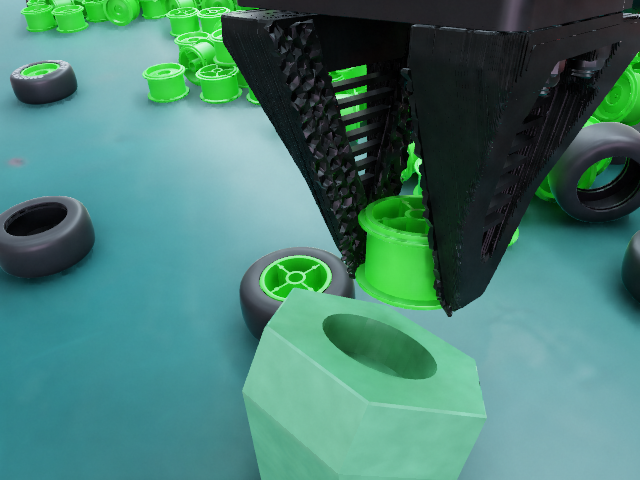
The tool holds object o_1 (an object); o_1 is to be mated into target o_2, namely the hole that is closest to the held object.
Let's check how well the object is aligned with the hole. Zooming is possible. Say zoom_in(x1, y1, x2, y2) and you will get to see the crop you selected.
zoom_in(210, 150, 490, 430)
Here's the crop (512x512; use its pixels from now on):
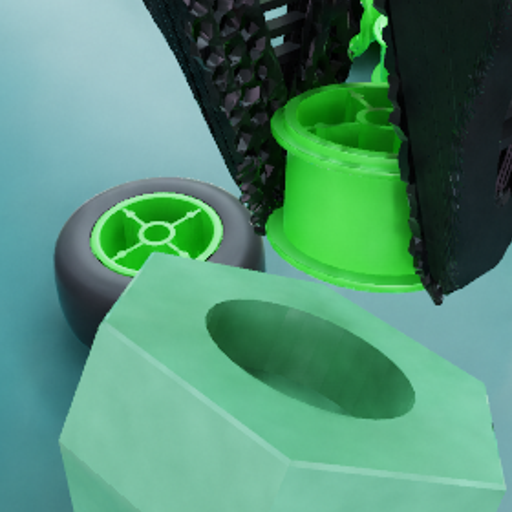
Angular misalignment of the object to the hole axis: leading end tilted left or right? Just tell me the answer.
Right
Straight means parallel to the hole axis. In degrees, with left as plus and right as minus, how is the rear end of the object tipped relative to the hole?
+15°
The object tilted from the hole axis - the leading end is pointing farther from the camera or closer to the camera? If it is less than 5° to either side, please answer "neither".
Farther
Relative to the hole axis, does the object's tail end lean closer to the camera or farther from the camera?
Closer
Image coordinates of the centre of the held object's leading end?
(373, 244)
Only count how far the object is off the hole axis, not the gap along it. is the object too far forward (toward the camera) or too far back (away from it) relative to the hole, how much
too far back, 4.4 mm
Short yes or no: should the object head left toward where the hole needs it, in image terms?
Yes
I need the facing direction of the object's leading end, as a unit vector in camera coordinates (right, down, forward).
[-0.02, 0.91, 0.41]
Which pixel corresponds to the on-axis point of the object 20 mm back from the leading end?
(384, 128)
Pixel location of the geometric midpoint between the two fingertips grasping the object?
(367, 240)
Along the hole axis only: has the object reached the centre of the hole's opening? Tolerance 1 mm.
No
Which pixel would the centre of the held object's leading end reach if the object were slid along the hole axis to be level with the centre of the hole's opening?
(328, 351)
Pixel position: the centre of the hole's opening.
(310, 354)
